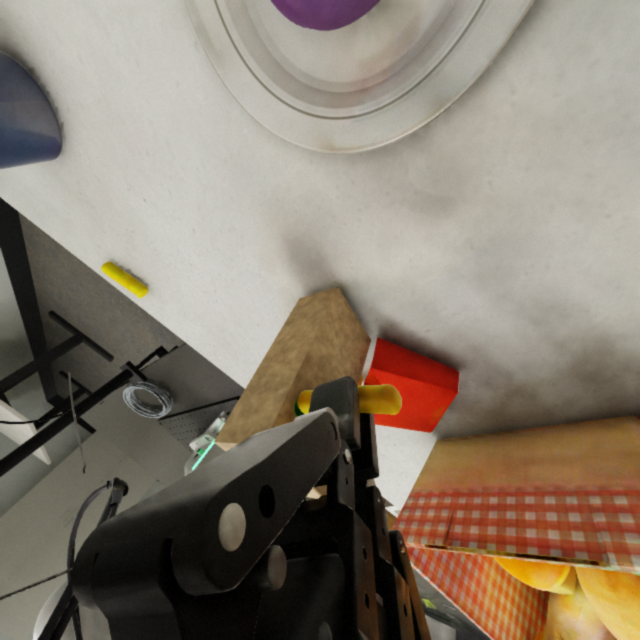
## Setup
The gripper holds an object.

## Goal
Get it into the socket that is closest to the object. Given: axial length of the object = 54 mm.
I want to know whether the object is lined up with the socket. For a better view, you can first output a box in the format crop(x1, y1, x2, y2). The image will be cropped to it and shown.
crop(270, 340, 400, 470)
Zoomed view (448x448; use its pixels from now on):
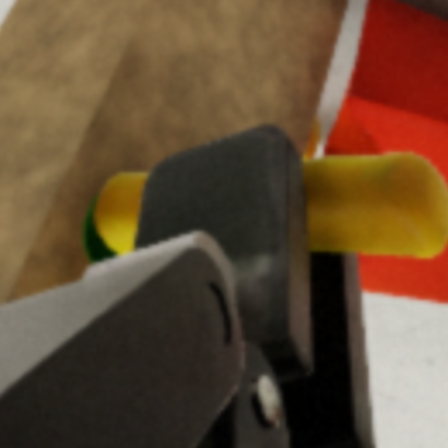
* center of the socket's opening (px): [116, 240]
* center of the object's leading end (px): [114, 218]
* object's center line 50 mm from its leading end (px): [410, 207]
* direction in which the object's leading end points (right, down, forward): [-0.79, 0.19, 0.58]
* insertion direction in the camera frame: [-0.80, 0.20, 0.57]
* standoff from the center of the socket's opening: 0.9 mm
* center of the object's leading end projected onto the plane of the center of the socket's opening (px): [110, 218]
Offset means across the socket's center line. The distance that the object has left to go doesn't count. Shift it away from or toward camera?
Away
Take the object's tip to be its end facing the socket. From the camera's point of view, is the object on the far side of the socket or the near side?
The near side
